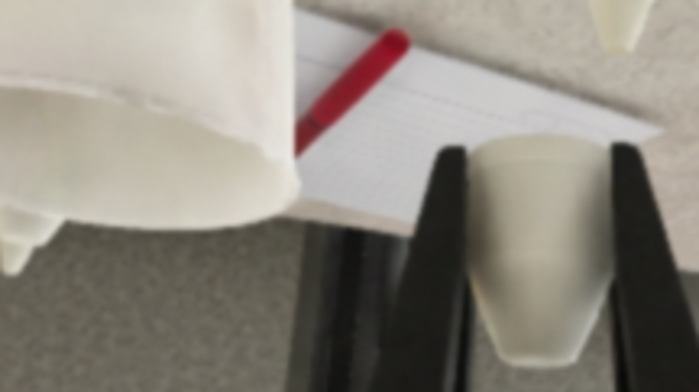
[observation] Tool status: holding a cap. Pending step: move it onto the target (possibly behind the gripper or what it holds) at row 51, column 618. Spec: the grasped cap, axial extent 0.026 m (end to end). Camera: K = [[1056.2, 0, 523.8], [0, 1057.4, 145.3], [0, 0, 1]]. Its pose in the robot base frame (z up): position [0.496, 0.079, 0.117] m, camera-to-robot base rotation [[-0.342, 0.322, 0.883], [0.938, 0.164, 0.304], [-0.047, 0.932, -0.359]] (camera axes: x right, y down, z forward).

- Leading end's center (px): (542, 160)
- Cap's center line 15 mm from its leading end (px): (539, 275)
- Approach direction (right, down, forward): [0.05, -0.93, 0.36]
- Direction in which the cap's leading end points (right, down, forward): [0.03, -0.94, 0.35]
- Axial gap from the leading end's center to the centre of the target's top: 12 mm
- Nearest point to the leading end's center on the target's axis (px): (616, 139)
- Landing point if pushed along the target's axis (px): (546, 76)

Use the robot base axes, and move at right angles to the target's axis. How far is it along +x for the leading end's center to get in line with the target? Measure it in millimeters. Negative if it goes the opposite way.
-11

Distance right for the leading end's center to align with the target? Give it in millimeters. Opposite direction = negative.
9

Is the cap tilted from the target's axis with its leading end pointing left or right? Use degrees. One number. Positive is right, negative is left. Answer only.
-1.1

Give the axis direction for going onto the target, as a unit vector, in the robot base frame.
[0.00, 0.00, -1.00]

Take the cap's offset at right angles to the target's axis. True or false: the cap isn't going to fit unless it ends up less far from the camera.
True

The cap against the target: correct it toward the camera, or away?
toward the camera

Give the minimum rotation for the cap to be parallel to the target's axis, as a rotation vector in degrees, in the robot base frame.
[1, 0, 0]

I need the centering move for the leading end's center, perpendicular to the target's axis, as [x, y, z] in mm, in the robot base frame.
[-10.9, 5.4, 0.0]

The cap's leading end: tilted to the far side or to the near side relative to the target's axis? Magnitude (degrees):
0.7° to the near side
